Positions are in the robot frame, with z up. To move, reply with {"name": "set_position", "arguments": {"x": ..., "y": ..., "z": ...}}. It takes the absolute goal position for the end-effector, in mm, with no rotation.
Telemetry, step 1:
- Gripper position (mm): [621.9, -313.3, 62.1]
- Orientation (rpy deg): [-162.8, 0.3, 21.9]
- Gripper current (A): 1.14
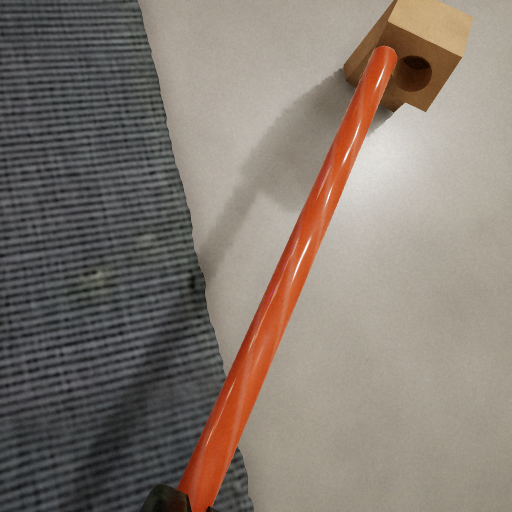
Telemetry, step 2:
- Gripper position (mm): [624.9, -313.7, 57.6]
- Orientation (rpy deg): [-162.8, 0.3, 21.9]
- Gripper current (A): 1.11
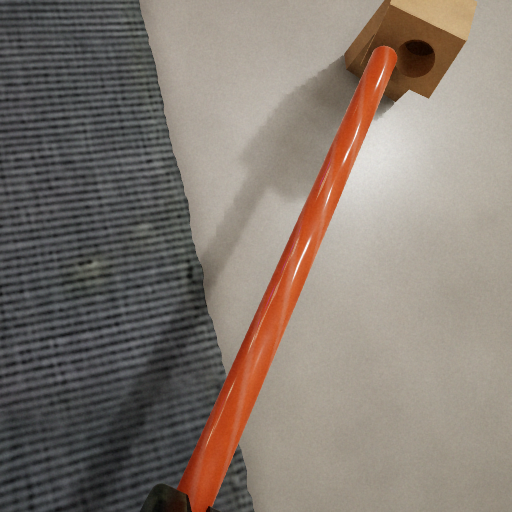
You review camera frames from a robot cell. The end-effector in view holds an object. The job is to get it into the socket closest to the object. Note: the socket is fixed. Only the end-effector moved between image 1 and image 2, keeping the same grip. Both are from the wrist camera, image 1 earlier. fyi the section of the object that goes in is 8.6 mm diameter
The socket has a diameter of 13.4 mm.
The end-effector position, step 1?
[621.9, -313.3, 62.1]
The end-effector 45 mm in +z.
{"name": "set_position", "arguments": {"x": 624.9, "y": -313.7, "z": 102.6}}
